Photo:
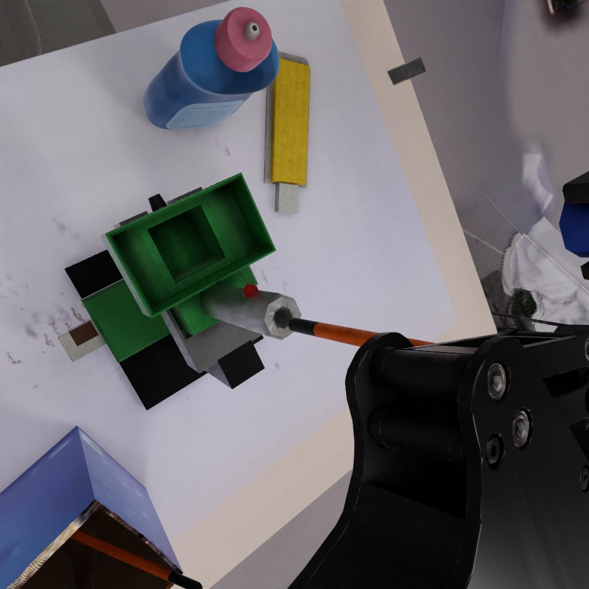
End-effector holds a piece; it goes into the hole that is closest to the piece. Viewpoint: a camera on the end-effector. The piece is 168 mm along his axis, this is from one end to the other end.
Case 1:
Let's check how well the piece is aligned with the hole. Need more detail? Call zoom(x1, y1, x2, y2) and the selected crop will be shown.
zoom(230, 260, 330, 360)
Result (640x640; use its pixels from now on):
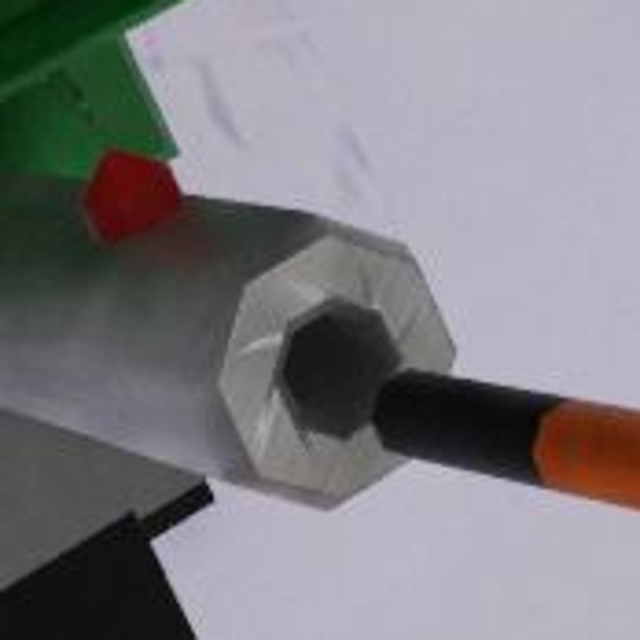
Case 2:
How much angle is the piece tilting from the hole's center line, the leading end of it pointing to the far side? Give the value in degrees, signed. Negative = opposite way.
-2
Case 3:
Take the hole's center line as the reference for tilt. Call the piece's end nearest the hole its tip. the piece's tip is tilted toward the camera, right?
yes
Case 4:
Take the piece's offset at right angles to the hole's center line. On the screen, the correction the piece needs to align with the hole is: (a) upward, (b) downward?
(a) upward
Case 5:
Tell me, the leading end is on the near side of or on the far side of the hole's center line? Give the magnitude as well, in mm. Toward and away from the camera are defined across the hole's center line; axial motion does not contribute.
2.8 mm to the far side
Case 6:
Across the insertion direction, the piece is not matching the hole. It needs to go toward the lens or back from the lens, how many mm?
Toward the lens, 2.8 mm.
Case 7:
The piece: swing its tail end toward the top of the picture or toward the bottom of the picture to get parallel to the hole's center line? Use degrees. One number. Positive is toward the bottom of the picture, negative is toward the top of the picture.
1
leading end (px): (393, 410)
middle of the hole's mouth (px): (339, 367)
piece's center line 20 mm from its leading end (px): (520, 436)
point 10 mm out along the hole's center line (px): (394, 381)
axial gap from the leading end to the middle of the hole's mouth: 5.8 mm
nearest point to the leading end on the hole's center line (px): (370, 375)
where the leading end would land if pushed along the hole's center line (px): (361, 401)
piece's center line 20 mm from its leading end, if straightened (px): (513, 441)
